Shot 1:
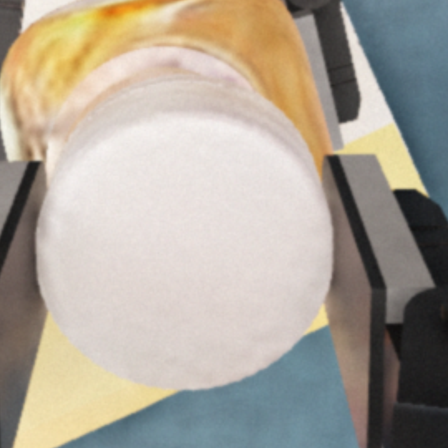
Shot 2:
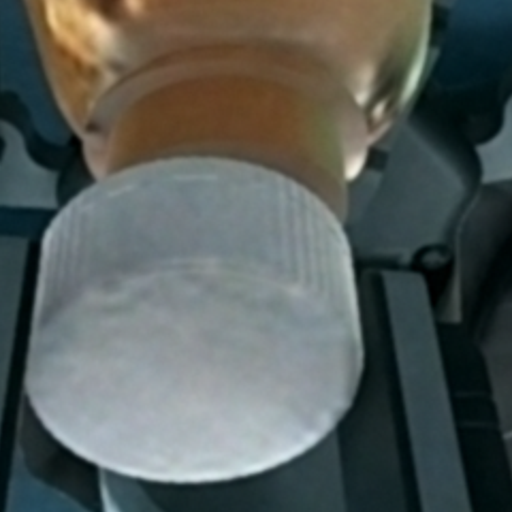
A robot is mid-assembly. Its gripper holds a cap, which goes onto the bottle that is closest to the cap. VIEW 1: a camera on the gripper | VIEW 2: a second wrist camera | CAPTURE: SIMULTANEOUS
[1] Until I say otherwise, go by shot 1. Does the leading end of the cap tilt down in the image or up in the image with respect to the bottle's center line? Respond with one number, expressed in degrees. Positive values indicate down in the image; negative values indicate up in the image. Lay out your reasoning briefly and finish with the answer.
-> Leading end at x=185, y=202
10 mm back along its center line: x=185, y=234
If it were straight, that would be at x=184, y=218
The difference has a component of 16.7 px down in the image
At about 7.52 px/mm, that's 16.7 / 7.52 = 2.2 mm
Its rear end leans asin(2.2 / 10) = 13° that way, so its leading end points up in the image
=> -13
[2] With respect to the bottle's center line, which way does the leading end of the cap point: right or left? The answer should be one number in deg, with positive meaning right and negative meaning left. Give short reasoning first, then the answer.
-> Leading end at x=185, y=202
10 mm back along its center line: x=185, y=234
If it were straight, that would be at x=184, y=218
The difference has a component of 1.0 px right
At about 7.48 px/mm, that's 1.0 / 7.48 = 0.1 mm
Its rear end leans asin(0.1 / 10) = 1° that way, so its leading end points left
=> -1
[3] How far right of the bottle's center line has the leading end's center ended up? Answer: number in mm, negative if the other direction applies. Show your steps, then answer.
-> Leading end at x=185, y=202, bottle at x=162, y=177
Gap along the axis ≈ 10.1 mm
Pushed straight on, it lands at x=186, y=188
Its miss has a component of 24.8 px right
Scale that way ≈ 6.54 px/mm
Offset = 24.8 / 6.54 = 3.8 mm
=> 3.8
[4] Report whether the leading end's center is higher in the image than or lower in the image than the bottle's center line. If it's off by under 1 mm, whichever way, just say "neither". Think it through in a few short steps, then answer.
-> Leading end at x=185, y=202, bottle at x=162, y=177
Gap along the axis ≈ 10.1 mm
Pushed straight on, it lands at x=186, y=188
Its miss has a component of 11.0 px down in the image
Scale that way ≈ 6.57 px/mm
Offset = 11.0 / 6.57 = 1.7 mm
=> Lower
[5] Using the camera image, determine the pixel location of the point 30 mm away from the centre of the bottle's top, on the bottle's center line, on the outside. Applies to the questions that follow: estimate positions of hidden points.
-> x=152, y=222
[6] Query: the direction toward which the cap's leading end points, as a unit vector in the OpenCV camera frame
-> [-0.03, -0.20, 0.98]
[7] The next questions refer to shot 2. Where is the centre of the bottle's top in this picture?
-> x=224, y=213
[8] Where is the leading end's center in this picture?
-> x=195, y=272
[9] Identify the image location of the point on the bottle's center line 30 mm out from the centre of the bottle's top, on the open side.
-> x=221, y=433
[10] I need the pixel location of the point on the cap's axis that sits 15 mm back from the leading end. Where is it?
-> x=195, y=369
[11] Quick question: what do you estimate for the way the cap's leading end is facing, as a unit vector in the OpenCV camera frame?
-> [-0.07, -0.57, 0.82]
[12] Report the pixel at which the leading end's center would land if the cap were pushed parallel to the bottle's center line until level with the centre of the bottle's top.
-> x=197, y=203
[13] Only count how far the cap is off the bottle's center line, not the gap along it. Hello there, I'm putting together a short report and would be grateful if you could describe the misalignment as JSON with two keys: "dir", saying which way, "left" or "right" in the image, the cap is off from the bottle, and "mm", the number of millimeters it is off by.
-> {"dir": "left", "mm": 3.5}
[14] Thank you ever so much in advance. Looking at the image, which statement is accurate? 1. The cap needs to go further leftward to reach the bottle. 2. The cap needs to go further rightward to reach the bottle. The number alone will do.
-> 2
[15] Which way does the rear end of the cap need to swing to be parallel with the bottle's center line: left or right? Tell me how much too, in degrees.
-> Left, 1°
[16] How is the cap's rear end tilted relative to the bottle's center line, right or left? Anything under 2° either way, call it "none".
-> none
